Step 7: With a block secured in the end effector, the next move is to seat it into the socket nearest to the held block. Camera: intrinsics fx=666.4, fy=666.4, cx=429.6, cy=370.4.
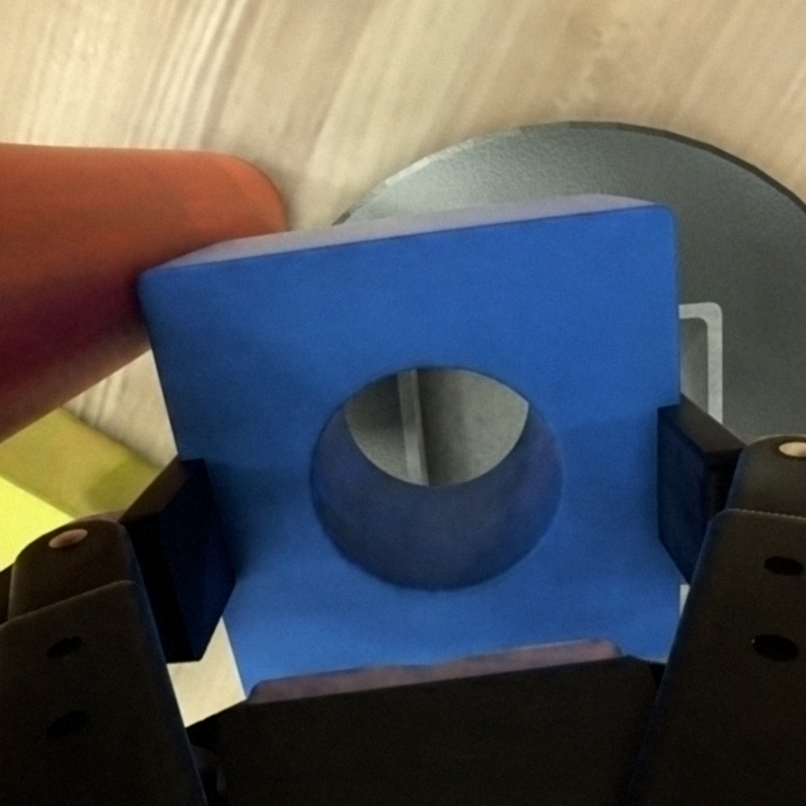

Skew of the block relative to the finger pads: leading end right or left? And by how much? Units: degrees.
1 deg right
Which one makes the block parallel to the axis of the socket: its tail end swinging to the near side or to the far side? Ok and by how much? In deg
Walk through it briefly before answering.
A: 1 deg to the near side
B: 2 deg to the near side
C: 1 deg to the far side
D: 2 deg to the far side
Leading end at (433, 400)
30 mm back along its center line: (434, 463)
If it were straight, that would be at (430, 457)
The difference has a component of 7.7 px to the far side
At about 5.71 px/mm, that's 7.7 / 5.71 = 1.3 mm
Its tail end leans asin(1.3 / 30) = 2° that way, so its leading end points to the near side
So: B
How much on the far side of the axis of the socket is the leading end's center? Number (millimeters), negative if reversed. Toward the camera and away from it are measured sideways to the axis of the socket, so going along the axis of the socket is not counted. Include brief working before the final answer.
Leading end at (433, 400), socket at (563, 468)
Gap along the axis ≈ 35.2 mm
Pushed straight in, it lands at (436, 358)
Its miss has a component of 136.1 px to the near side
Scale that way ≈ 3.59 px/mm
Offset = 136.1 / 3.59 = 37.9 mm
So: -37.9
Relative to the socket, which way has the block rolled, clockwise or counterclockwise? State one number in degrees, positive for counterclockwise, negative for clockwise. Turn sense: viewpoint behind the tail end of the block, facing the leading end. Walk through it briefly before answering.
Across its leading end, its midline runs from (254, 422) to (617, 378)
Matched to the socket, that would run from (253, 418) to (617, 382)
So it's rolled about 1° counterclockwise
So: 1
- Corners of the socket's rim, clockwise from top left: (406, 344), (709, 314), (707, 583), (436, 603)
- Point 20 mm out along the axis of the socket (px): (577, 502)
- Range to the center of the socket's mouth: 18.5 cm
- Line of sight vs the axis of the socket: 25 deg
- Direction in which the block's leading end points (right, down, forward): [0.00, -0.30, 0.95]
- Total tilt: 3 deg
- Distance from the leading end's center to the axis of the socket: 45.8 mm
